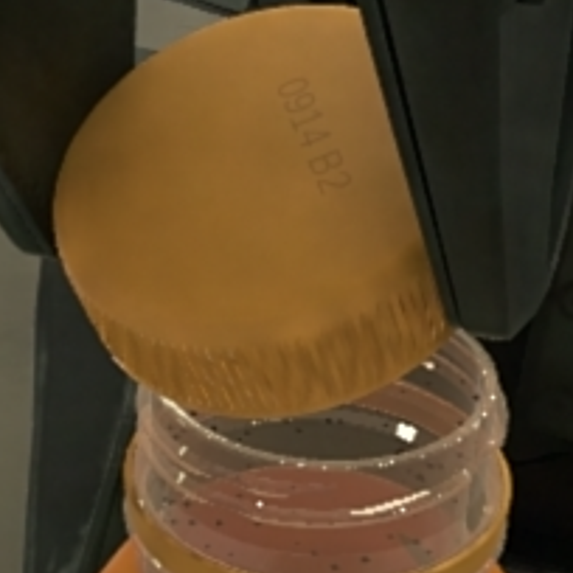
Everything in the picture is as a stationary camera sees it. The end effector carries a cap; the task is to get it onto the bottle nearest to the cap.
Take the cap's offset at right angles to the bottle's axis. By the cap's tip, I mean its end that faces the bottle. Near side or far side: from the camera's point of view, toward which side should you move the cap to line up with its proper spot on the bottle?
Near side
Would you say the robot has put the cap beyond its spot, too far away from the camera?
Yes
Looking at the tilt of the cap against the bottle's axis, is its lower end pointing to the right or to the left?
right
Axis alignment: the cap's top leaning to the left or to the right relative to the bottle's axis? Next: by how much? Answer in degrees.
15° left
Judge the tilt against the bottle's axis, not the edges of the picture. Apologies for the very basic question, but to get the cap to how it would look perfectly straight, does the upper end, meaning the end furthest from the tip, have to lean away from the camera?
Yes
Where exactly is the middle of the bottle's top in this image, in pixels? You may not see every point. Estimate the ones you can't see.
(323, 368)
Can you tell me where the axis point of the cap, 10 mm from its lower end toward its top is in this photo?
(265, 169)
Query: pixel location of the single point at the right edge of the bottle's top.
(499, 378)
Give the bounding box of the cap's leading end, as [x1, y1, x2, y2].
[90, 84, 505, 419]
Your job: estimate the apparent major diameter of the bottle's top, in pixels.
348
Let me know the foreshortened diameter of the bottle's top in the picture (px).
182
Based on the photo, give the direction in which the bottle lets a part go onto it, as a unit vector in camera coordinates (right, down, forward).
[-0.03, 0.85, 0.53]
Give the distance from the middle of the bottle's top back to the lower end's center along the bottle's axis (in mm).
13.5
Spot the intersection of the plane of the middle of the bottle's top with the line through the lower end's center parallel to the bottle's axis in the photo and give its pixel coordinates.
(286, 361)
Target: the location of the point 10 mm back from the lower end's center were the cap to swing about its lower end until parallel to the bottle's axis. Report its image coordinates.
(296, 141)
